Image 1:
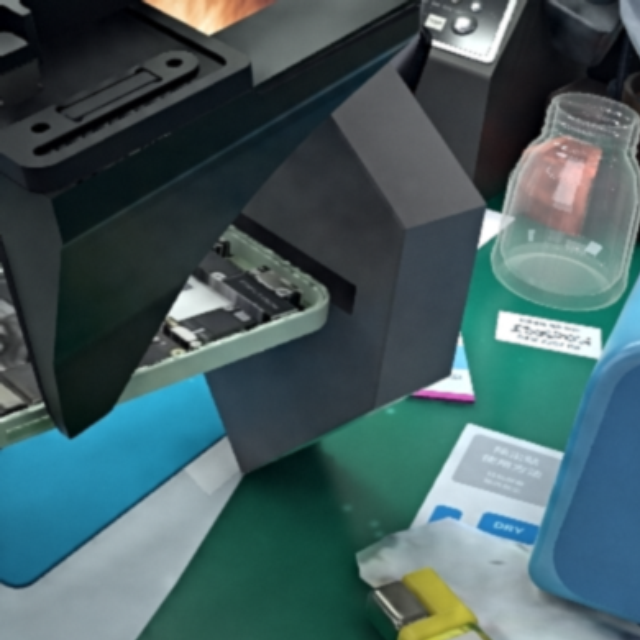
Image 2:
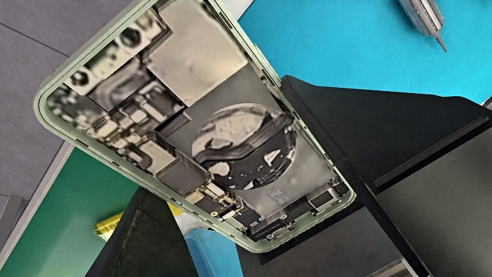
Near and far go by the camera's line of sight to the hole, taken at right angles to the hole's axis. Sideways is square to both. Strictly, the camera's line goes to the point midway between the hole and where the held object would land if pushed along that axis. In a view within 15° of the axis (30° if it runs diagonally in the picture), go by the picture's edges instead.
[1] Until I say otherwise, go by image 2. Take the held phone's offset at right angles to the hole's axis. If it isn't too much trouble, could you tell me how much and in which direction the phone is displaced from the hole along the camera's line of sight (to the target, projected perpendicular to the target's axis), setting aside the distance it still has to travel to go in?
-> 2 mm away from the camera
